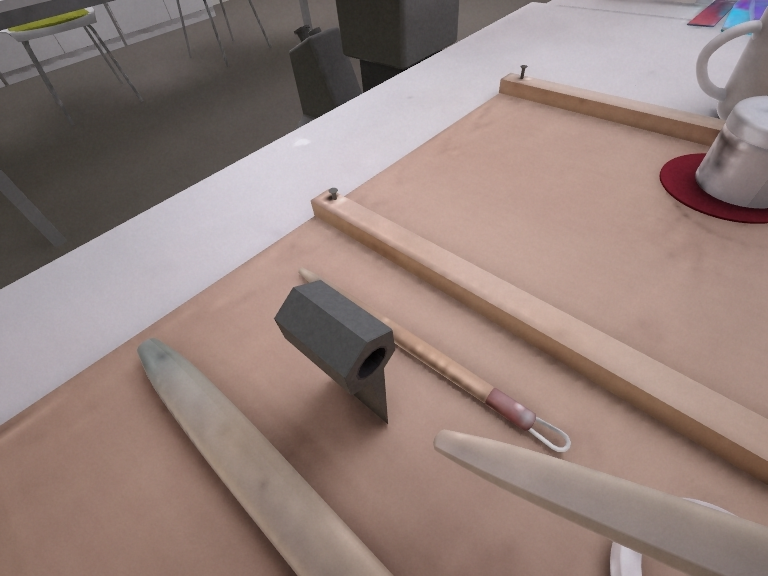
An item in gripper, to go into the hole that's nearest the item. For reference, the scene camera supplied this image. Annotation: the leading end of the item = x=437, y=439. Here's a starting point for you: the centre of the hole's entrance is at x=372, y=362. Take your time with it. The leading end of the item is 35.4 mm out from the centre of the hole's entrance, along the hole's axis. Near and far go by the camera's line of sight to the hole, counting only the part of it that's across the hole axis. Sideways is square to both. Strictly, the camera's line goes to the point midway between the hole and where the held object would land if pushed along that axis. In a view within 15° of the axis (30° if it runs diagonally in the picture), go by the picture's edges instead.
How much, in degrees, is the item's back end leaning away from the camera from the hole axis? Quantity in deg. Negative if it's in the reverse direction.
-18
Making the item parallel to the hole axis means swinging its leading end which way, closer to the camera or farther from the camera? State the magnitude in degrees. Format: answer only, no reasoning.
closer, 18°
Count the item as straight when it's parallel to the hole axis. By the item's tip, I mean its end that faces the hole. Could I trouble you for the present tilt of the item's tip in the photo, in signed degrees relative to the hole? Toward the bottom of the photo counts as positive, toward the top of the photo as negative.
+17°
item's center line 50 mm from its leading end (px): x=618, y=508
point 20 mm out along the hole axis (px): x=414, y=394
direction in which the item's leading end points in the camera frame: [-0.77, -0.08, 0.64]
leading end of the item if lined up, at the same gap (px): x=450, y=422
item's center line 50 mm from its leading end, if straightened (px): x=594, y=567
